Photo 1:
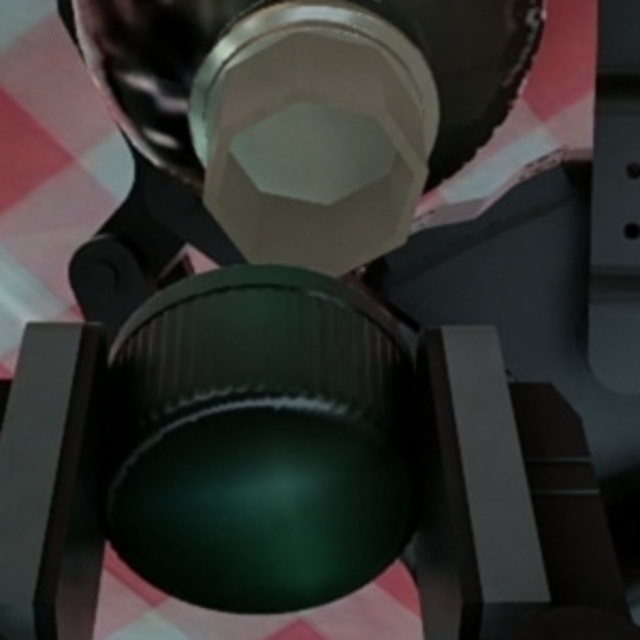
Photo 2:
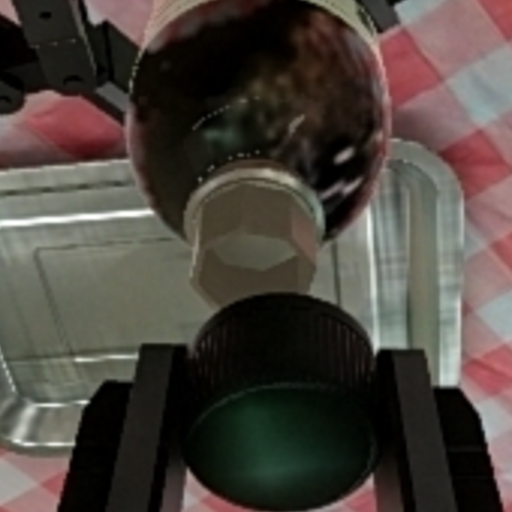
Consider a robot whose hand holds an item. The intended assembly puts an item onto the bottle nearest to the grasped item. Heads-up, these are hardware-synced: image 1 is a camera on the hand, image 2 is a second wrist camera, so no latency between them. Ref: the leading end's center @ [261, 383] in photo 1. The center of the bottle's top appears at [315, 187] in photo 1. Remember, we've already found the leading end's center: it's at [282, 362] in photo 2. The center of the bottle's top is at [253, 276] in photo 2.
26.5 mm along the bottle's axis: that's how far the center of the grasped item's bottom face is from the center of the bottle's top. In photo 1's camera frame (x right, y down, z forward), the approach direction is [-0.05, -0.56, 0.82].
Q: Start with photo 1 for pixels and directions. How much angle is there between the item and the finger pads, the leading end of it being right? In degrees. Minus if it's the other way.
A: 0
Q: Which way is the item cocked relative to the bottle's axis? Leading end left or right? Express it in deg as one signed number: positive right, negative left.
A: -1
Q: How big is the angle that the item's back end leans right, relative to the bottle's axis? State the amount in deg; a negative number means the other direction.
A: 1
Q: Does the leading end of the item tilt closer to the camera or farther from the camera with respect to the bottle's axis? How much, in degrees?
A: 3° closer
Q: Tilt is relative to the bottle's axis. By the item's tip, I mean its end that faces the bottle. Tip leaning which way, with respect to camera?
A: Toward the camera.
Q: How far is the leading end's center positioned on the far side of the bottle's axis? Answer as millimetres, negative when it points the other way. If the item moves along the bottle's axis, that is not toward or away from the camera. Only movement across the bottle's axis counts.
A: 6.0
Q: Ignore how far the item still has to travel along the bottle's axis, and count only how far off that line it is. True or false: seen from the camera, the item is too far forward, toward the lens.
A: False
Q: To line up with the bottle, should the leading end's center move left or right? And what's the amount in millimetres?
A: 5.4 mm right
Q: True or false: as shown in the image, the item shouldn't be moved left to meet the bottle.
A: True
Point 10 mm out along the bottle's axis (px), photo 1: [316, 238]
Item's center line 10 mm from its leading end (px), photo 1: [260, 455]
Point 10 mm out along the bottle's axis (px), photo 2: [251, 314]
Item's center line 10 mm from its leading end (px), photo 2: [282, 412]
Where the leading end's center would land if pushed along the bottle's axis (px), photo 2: [281, 252]
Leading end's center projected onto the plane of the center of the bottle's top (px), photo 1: [265, 233]
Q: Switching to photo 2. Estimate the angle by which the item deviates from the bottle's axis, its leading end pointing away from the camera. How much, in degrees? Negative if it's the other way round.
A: 3
